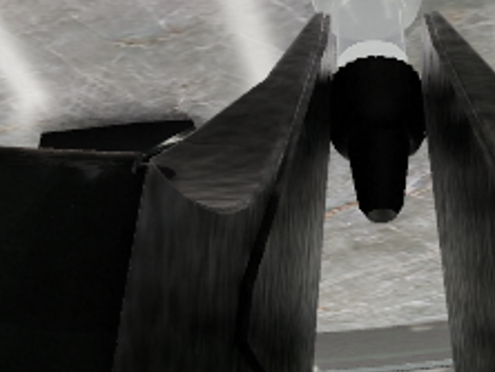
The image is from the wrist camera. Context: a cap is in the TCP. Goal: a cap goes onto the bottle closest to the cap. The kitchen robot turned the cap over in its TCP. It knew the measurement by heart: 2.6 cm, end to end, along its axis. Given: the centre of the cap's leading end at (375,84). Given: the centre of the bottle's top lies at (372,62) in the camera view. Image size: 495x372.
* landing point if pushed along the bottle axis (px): (374,69)
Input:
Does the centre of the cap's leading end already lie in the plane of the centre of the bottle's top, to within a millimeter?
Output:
no
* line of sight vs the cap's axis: 51.1°
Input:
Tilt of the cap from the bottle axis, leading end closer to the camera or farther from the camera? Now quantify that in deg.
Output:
farther, 2.5°
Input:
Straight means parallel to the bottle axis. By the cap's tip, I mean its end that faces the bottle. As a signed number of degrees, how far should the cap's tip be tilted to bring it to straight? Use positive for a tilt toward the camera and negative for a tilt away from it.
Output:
+2.5°
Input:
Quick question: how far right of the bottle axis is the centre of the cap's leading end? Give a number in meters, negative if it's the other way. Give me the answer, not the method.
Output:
0.0003
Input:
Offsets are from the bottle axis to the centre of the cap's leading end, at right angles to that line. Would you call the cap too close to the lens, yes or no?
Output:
No
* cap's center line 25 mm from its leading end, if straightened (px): (384,216)
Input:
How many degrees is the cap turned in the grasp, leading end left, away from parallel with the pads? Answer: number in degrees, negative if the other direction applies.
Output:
0.9
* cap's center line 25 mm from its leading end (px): (381,213)
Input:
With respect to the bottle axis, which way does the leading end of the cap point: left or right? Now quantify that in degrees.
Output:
right, 1.0°
